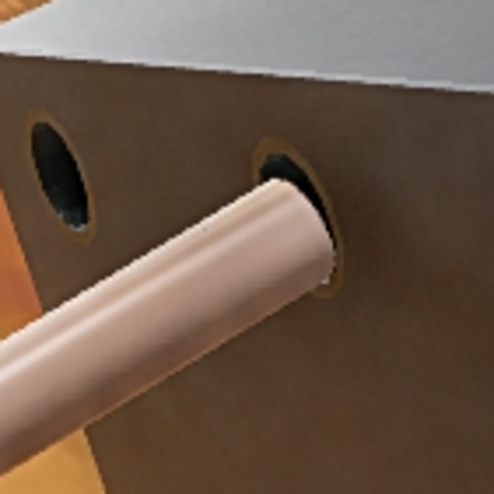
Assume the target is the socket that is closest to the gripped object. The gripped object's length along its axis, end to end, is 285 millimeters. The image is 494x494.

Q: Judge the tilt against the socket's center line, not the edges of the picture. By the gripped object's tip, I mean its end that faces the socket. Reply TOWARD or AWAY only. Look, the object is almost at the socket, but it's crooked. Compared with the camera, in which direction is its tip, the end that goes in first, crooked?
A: TOWARD
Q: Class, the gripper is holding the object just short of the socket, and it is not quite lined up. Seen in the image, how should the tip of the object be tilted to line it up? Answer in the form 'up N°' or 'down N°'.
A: down 4.7°
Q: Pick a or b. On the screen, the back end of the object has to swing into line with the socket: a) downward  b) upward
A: b
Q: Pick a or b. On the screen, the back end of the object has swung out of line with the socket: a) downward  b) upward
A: a
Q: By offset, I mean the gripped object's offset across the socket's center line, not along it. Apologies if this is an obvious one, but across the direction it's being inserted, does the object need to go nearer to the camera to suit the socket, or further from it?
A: further
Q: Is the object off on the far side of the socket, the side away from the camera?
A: No
